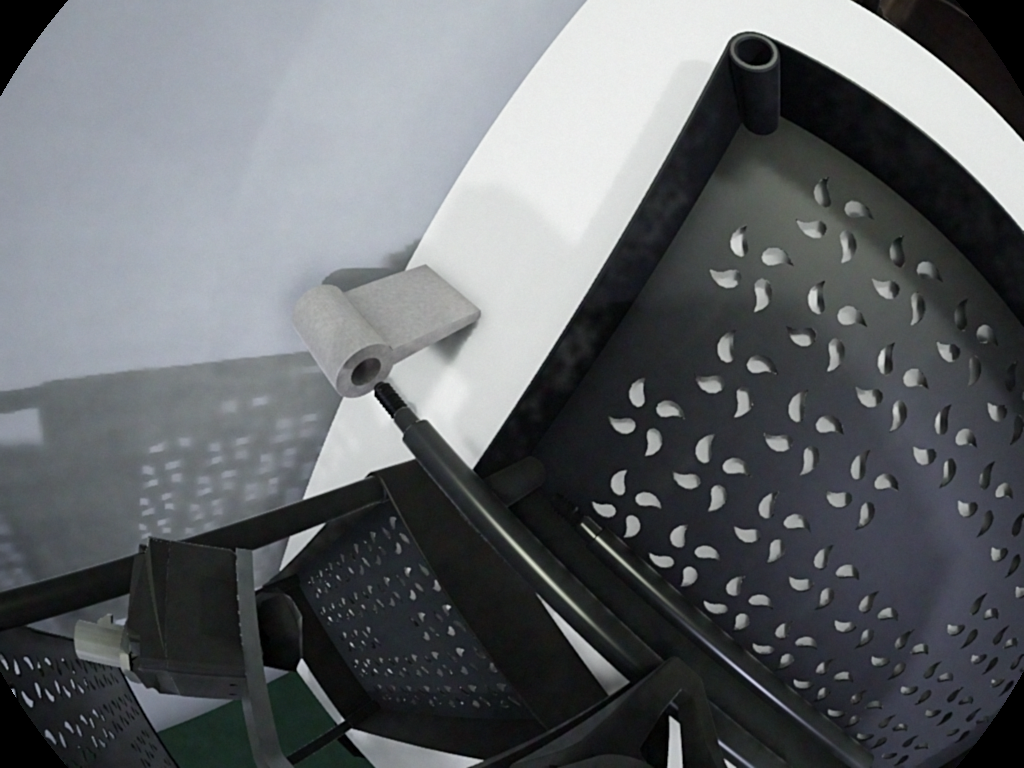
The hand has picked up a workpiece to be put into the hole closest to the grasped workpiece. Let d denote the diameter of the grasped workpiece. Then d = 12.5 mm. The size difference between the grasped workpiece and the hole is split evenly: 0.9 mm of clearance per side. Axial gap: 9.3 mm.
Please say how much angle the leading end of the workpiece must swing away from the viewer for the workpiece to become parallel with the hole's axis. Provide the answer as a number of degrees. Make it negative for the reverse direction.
0

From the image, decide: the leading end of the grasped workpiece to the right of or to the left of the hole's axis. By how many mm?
0.4 mm right

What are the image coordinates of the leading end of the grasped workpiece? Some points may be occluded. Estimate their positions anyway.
(379, 386)

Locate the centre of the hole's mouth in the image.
(366, 372)

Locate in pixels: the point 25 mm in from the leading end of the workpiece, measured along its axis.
(415, 430)

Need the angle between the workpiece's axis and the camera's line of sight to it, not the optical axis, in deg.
56

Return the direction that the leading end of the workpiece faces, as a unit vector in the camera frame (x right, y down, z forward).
[-0.67, -0.65, 0.36]

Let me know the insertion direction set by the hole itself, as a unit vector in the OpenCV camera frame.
[-0.68, -0.64, 0.36]

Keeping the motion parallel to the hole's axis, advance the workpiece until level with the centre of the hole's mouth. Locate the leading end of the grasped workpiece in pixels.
(367, 371)

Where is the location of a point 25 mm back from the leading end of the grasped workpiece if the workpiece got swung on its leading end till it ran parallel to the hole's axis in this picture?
(415, 430)
